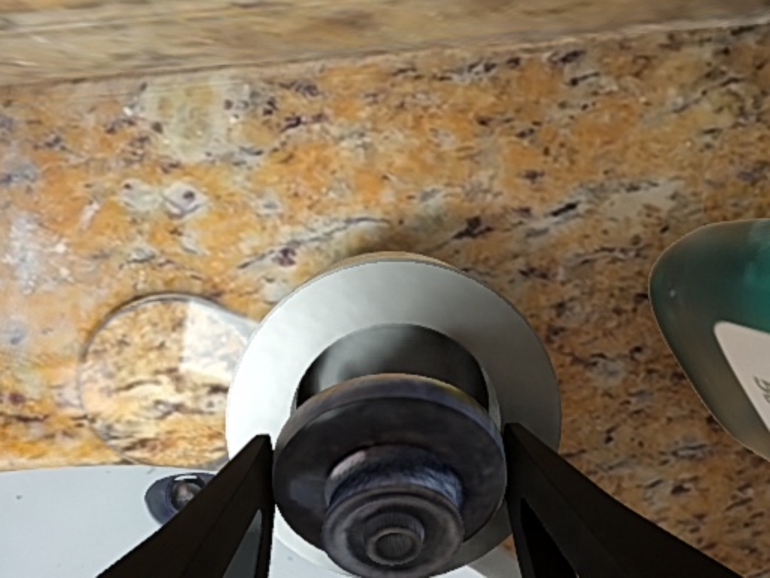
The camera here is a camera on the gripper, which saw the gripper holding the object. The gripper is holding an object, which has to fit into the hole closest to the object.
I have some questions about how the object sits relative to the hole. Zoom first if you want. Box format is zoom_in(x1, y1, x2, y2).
zoom_in(230, 158, 650, 578)
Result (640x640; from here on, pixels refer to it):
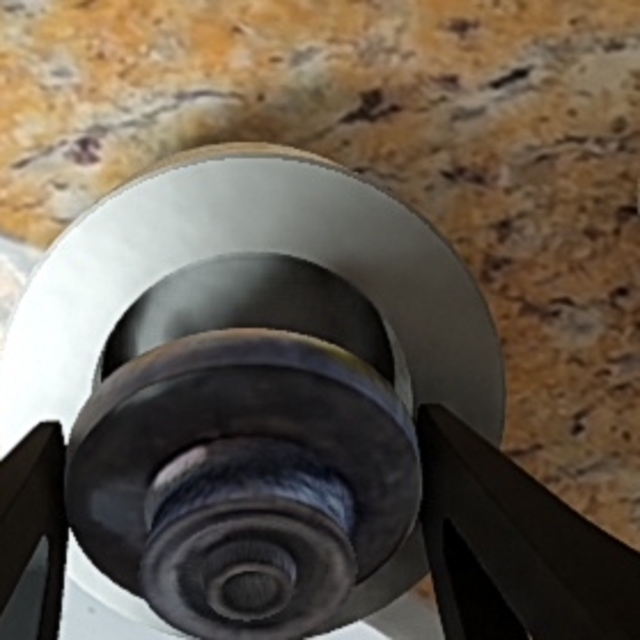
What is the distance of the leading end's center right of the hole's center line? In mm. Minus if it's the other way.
-2
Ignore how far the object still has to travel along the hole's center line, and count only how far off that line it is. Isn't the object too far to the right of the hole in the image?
No
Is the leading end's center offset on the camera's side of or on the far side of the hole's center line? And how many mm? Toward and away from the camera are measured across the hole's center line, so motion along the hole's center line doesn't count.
Far side, 4 mm
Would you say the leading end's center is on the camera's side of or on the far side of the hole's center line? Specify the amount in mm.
Far side, 4 mm
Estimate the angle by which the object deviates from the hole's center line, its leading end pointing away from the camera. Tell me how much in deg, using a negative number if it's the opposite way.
-20.5
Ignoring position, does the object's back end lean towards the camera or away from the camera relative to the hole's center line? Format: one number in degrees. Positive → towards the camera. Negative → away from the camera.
-20.5
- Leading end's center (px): [242, 469]
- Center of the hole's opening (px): [251, 410]
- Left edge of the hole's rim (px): [90, 426]
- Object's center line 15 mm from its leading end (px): [247, 561]
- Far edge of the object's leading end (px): [256, 584]
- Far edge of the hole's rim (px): [266, 560]
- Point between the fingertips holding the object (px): [241, 446]
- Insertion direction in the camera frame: [-0.03, -0.12, 0.99]
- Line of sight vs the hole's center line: 22.1°
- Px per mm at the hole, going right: 6.4
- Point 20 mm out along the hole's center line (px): [259, 469]
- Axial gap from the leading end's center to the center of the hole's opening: 12 mm
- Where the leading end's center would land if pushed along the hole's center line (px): [240, 435]
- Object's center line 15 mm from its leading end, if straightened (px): [246, 526]
